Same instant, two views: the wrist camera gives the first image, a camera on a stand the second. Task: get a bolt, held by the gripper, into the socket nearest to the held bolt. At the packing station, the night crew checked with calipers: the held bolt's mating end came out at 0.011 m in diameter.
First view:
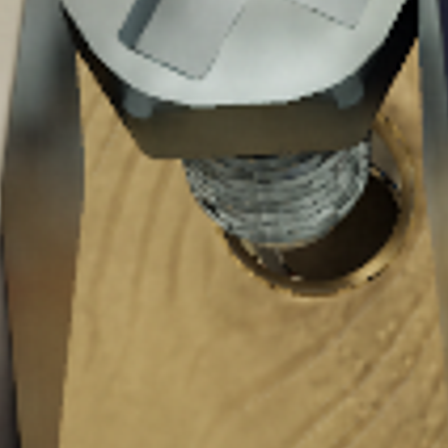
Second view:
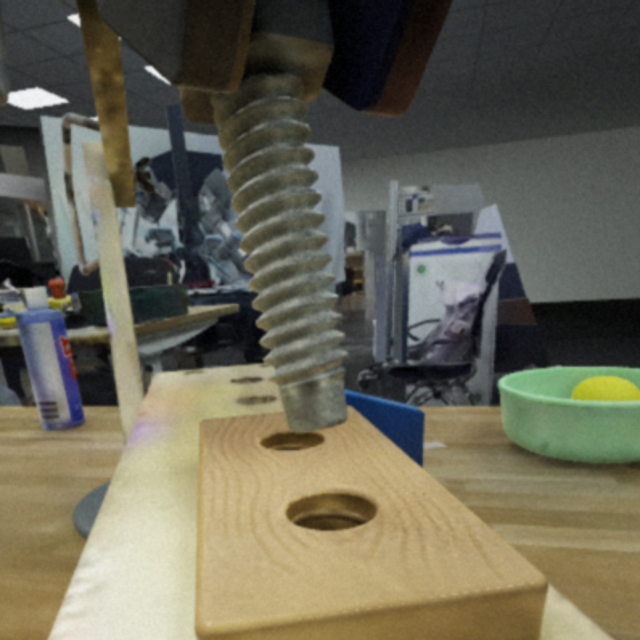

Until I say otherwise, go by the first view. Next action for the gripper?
Tilt the bolt's rear end 12 degrees toward the bottom of the picture, pivoting on its lower end. Shift the bolt 1.8 mm to the right. Then slide it straight in.
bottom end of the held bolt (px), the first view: (283, 186)
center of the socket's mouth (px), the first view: (313, 191)
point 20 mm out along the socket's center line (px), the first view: (311, 177)
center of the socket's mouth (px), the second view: (330, 509)
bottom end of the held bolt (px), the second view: (318, 427)
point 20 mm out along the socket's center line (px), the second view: (326, 375)
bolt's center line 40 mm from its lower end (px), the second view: (258, 104)
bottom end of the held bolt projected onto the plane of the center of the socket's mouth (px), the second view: (322, 513)
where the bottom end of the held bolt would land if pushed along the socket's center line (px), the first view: (287, 195)
